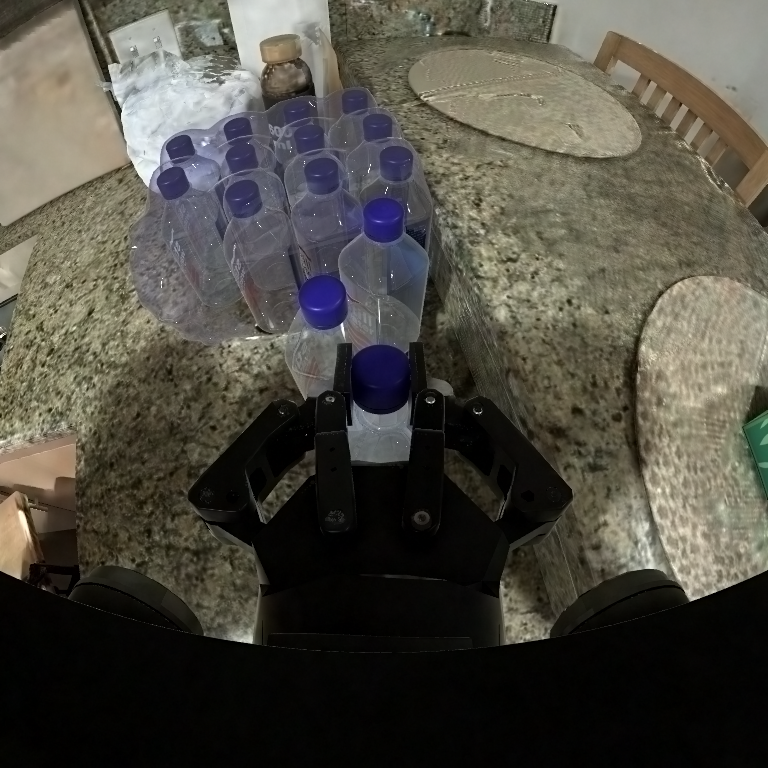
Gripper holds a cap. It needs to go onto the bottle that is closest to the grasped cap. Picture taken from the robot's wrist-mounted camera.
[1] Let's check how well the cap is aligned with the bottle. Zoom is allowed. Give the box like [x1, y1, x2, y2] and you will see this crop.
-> [330, 350, 430, 450]
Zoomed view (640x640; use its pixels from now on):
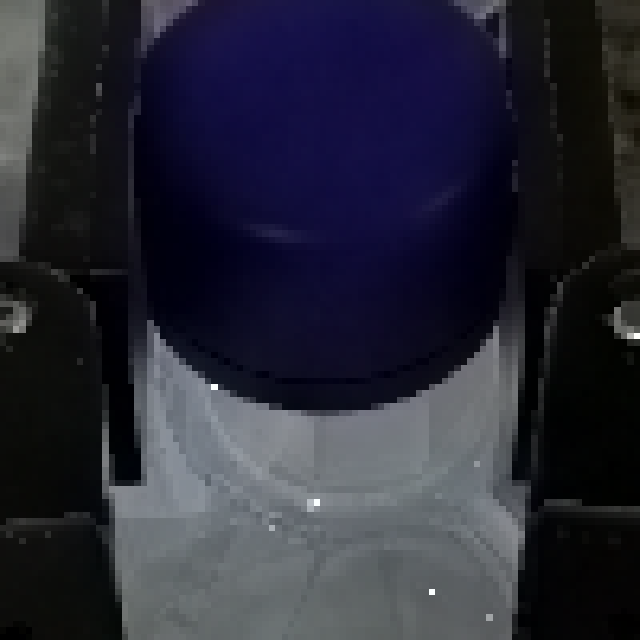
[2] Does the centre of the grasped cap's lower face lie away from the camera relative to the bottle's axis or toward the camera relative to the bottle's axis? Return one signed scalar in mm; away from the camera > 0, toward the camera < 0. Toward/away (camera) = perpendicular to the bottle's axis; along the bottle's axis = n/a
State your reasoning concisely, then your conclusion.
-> Lower end at (326, 262), bottle at (349, 285)
Gap along the axis ≈ 6.2 mm
Pushed straight on, it lands at (327, 293)
Its miss has a component of 6.9 px toward the camera
Scale that way ≈ 11.56 px/mm
Offset = 6.9 / 11.56 = 0.6 mm
So: -0.6
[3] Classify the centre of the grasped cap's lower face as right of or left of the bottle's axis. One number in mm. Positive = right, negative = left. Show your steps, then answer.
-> Lower end at (326, 262), bottle at (349, 285)
Gap along the axis ≈ 6.2 mm
Pushed straight on, it lands at (327, 293)
Its miss has a component of 22.1 px left
Scale that way ≈ 12.49 px/mm
Offset = 22.1 / 12.49 = 1.8 mm
So: -1.8
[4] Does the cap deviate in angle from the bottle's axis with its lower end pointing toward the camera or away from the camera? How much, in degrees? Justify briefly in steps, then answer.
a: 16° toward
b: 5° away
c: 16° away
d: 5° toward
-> Lower end at (326, 262)
20 mm back along its center line: (321, 88)
If it were straight, that would be at (324, 153)
The difference has a component of 69.1 px away from the camera
At about 12.61 px/mm, that's 69.1 / 12.61 = 5.5 mm
Its upper end leans asin(5.5 / 20) = 16° that way, so its lower end points toward the camera
So: a
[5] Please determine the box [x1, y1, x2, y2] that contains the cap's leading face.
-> [139, 123, 514, 416]
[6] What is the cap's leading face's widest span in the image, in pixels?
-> 375 px
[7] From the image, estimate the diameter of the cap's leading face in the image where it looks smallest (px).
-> 292 px
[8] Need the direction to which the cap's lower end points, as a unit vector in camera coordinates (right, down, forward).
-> [0.01, 0.64, 0.77]
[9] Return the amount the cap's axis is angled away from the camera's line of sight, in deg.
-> 39°
